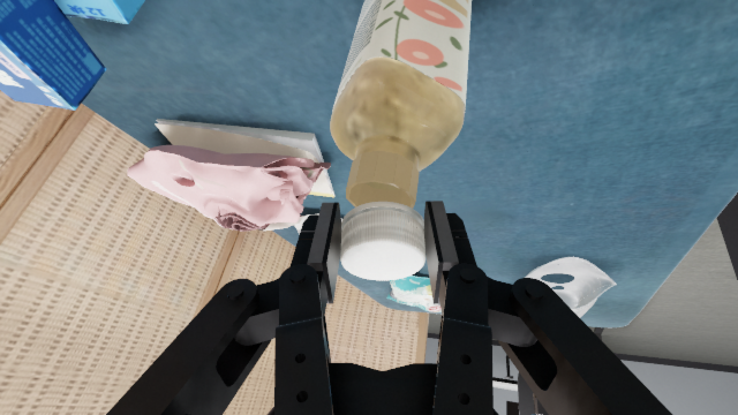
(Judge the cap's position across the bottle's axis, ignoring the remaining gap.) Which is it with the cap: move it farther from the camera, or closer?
Move it closer to the camera, 6.5 mm.
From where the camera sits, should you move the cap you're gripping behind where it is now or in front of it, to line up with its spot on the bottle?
In front
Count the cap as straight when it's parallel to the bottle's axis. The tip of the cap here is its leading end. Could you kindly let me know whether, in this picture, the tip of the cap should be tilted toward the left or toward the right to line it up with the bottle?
The tip should be tilted toward the right.
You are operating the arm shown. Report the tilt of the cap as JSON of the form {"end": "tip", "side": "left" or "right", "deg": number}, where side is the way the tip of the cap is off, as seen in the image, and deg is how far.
{"end": "tip", "side": "left", "deg": 8.3}
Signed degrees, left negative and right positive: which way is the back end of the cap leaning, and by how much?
+8.3°
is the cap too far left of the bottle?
no
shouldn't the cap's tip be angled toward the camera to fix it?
yes
